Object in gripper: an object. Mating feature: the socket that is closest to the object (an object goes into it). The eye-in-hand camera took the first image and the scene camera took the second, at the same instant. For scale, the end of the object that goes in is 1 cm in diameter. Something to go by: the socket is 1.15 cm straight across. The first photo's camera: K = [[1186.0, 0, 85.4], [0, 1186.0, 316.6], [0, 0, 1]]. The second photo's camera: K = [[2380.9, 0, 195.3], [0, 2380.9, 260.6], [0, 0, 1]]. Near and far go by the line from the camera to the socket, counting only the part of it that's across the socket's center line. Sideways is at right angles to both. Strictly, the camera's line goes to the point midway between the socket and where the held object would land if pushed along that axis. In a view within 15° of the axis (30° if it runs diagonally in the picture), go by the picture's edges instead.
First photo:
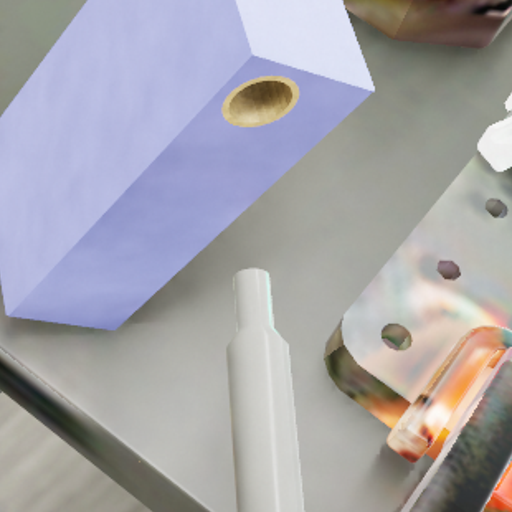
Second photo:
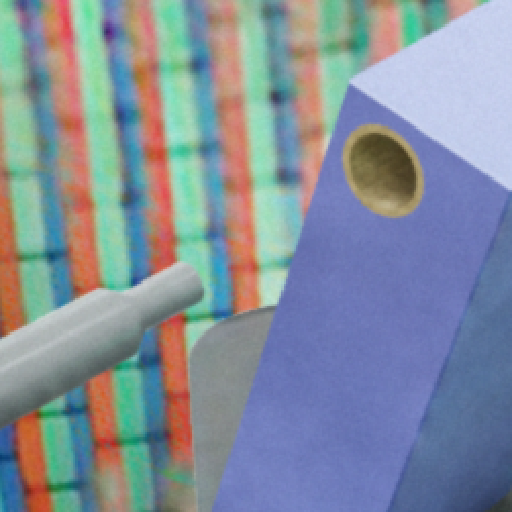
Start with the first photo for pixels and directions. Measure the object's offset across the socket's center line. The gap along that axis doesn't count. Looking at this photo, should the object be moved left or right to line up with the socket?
It should be moved right.

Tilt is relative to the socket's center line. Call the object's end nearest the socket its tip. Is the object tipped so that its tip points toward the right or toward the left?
Its tip points toward the right.

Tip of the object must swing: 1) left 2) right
1

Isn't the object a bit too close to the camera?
No

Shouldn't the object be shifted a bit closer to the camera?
Yes

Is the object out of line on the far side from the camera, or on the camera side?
On the far side from the camera, 1 mm.
